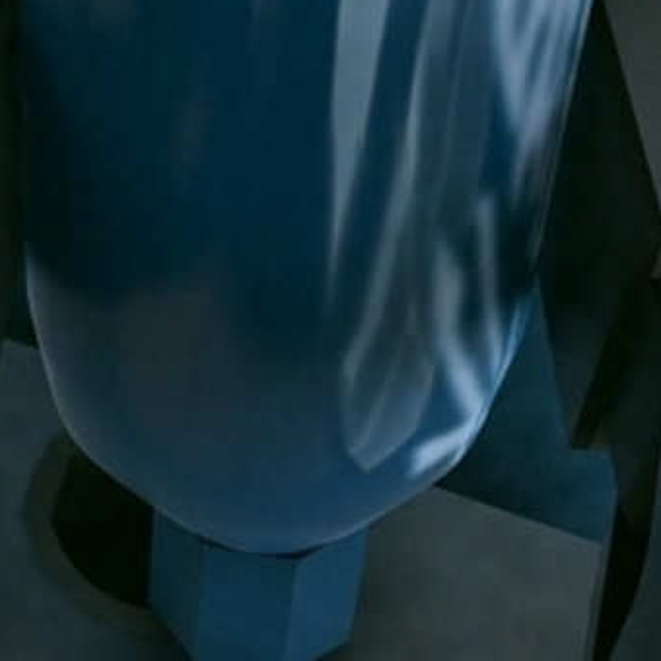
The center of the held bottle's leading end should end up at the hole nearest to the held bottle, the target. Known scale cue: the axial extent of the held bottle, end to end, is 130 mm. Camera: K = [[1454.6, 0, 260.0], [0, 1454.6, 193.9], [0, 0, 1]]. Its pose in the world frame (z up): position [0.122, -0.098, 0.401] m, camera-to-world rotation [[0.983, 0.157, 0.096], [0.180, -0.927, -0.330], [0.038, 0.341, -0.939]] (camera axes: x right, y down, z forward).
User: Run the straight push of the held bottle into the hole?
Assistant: Not yet. Tilt the held bottle's tail end 14 deg to the right, pivoting on its leading end. Move the held bottle 12.0 mm to the left and 5.6 mm further from the camera. Then guide it straight in.

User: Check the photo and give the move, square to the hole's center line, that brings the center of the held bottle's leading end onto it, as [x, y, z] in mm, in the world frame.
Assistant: [-10.0, 3.8, -8.0]

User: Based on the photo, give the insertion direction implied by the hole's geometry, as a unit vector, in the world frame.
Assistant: [-0.10, -0.94, -0.32]

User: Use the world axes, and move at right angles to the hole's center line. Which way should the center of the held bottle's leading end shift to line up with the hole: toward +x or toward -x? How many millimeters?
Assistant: 10.0 mm -x

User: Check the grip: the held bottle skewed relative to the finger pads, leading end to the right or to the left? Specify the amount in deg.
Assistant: 0 deg
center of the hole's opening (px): (158, 518)
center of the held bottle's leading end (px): (255, 589)
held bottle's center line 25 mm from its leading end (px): (272, 402)
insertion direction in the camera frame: [-0.28, 0.75, 0.60]
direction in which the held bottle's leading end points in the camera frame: [-0.07, 0.83, 0.55]
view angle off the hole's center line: 40 deg
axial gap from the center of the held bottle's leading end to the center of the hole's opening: 2.8 mm
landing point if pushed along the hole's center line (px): (247, 605)
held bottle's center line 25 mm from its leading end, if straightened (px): (333, 427)
